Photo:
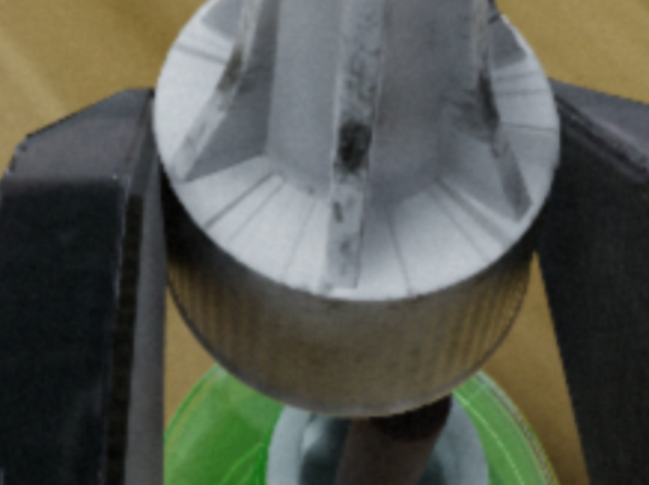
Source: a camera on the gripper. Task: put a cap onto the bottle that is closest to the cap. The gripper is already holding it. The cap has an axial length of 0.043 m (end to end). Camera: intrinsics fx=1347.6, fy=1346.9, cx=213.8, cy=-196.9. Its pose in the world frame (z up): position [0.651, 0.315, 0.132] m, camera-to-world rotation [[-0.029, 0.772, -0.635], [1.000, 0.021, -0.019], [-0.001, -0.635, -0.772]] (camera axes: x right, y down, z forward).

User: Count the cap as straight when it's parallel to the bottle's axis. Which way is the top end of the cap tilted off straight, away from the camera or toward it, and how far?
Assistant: Away from the camera, 6 degrees

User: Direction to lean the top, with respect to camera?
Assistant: Toward the camera.

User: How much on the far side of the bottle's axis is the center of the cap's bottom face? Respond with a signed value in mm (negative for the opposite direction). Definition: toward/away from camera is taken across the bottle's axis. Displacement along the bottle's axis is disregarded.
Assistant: 8

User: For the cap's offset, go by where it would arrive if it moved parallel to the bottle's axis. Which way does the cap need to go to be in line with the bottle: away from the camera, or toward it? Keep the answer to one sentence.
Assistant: It needs to go toward the camera.

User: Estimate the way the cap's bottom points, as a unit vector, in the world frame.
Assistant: [0.11, 0.02, -0.99]

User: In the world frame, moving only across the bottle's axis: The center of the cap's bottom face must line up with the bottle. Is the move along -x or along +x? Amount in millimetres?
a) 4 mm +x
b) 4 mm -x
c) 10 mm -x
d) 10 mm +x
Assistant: d

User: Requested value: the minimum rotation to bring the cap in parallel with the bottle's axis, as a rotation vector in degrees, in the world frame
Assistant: [-1, 6, 0]

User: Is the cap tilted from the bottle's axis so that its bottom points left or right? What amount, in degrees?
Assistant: right, 3 deg

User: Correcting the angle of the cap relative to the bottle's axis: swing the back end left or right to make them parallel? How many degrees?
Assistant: right, 3 deg

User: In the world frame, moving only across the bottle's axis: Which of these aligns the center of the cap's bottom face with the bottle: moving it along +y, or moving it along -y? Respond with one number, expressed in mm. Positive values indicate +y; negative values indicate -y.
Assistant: 5

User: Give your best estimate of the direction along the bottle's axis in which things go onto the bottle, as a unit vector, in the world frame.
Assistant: [0.00, 0.00, -1.00]
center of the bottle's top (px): (407, 392)
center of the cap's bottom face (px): (342, 231)
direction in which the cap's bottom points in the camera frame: [0.02, 0.72, 0.70]
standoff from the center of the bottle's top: 7 mm
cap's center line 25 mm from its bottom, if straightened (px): (371, 77)
